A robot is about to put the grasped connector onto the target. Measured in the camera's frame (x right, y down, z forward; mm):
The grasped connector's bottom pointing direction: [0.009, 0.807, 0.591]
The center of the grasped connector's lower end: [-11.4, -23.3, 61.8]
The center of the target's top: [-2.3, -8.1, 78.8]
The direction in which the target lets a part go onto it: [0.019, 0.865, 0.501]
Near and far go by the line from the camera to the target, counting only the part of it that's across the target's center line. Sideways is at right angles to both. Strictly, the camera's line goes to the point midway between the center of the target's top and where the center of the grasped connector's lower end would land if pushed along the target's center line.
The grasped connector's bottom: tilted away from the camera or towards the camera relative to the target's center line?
Away

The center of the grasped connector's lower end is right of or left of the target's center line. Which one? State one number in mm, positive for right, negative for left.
-9

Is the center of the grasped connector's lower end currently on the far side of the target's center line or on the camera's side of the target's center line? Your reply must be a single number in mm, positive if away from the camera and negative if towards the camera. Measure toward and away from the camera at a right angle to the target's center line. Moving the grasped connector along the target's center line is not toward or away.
-6
